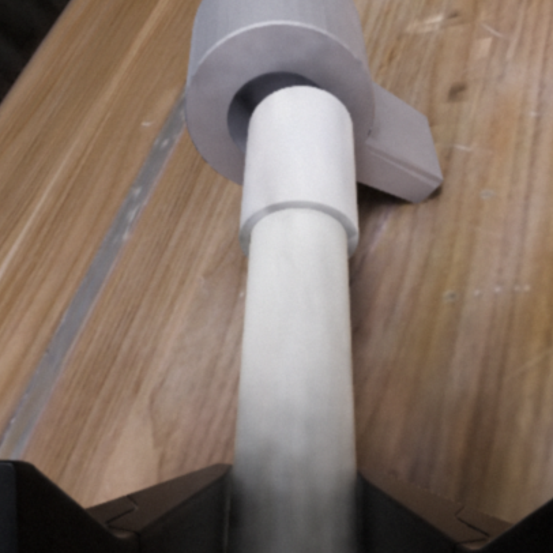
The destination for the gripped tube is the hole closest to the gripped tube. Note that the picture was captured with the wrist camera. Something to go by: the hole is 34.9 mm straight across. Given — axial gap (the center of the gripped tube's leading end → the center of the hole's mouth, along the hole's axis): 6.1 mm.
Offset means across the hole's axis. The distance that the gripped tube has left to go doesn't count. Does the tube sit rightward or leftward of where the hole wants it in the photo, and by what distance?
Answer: Rightward, 6.4 mm
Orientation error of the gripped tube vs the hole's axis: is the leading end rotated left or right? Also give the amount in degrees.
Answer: 3° right
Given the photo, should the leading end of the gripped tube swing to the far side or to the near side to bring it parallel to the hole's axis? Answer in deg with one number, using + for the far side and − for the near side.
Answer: 1
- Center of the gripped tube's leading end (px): (300, 134)
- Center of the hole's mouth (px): (280, 123)
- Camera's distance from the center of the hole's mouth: 16.8 cm
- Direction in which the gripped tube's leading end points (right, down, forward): [0.03, -0.89, 0.45]
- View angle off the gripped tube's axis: 39°
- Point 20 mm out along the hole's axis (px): (281, 166)
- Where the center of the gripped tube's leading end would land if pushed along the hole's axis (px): (299, 121)
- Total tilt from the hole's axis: 3°
